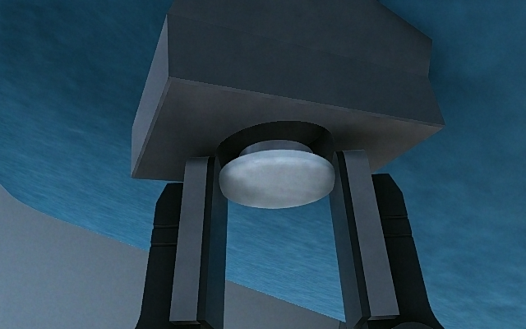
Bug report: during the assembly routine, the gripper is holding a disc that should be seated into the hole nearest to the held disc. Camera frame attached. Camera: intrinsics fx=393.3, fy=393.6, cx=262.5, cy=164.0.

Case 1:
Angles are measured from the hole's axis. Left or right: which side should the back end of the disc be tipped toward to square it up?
Right

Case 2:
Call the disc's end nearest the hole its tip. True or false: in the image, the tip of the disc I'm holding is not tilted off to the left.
True

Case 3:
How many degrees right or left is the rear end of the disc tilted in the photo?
5° left.

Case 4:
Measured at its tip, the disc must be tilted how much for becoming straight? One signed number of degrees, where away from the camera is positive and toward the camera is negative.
-2°

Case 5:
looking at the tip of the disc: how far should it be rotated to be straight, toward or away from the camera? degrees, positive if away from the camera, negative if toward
-2°
